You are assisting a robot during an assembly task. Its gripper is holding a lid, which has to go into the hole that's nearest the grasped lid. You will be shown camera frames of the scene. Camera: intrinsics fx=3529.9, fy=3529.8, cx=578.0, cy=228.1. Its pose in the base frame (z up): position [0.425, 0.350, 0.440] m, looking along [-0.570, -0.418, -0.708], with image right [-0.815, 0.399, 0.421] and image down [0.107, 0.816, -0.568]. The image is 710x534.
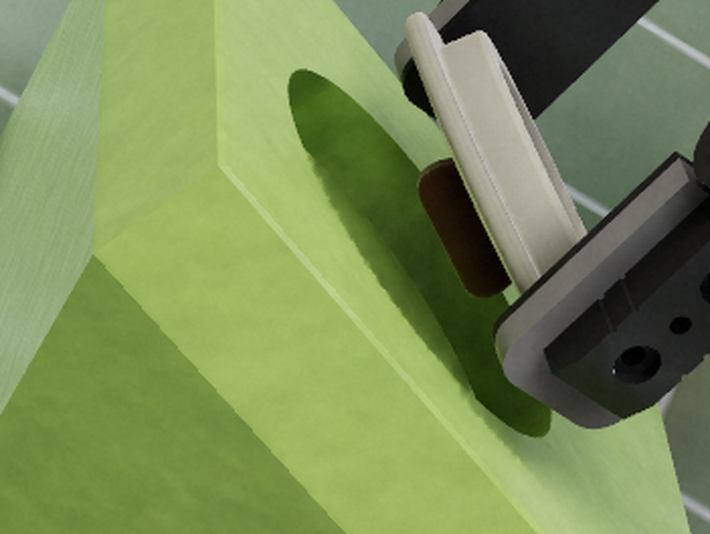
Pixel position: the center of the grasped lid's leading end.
(440, 240)
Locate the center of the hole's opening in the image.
(422, 252)
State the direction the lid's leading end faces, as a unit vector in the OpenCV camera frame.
[-0.90, 0.43, 0.04]
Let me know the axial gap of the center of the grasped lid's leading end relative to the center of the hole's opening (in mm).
4.3
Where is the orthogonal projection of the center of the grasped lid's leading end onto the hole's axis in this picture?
(446, 235)
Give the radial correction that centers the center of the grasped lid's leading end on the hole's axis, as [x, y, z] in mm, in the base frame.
[-3.4, -2.4, -2.8]
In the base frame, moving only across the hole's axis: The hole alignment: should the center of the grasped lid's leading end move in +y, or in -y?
-y
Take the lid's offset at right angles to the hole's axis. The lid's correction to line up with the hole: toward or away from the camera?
Away
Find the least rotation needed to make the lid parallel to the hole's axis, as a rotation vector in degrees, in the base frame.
[3, 11, 3]
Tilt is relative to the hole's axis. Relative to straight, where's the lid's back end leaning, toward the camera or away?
It's leaning away from the camera.
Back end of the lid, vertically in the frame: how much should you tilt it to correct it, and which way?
9°, up
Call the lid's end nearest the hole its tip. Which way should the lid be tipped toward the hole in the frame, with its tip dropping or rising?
dropping
